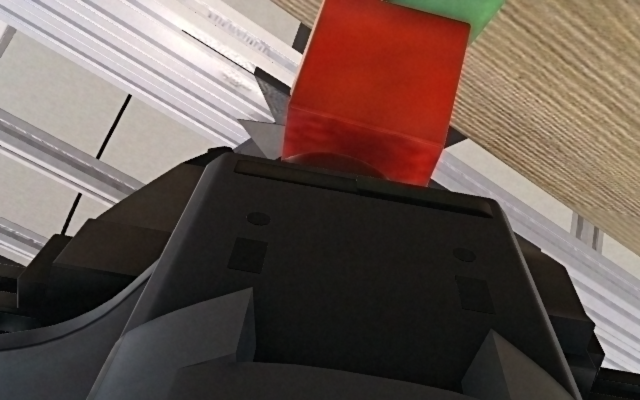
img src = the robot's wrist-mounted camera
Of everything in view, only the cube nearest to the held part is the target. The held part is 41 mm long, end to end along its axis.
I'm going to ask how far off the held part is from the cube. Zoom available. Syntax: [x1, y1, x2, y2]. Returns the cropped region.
[190, 0, 530, 340]
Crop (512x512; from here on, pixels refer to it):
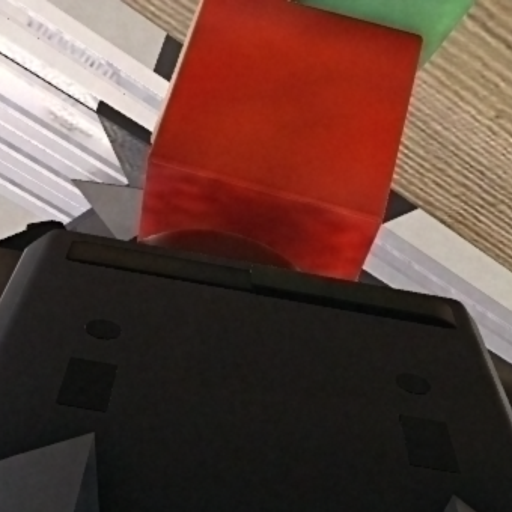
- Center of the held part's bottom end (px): [208, 311]
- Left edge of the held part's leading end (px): [93, 285]
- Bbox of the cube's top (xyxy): [131, 156, 389, 333]
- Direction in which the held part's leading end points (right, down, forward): [0.12, -0.70, 0.70]
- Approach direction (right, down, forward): [0.26, -0.86, 0.45]
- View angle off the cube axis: 60 degrees
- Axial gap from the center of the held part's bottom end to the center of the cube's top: 9 mm
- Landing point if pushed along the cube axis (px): [226, 249]

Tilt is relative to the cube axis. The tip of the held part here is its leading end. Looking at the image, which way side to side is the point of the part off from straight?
Left

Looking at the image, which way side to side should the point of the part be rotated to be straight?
Right

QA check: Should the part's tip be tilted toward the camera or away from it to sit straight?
The tip should be tilted 18° toward the camera.

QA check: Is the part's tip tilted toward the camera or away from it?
The tip is tilted 18° away from the camera.

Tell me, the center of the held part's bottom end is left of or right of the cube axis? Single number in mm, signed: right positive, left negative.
-3
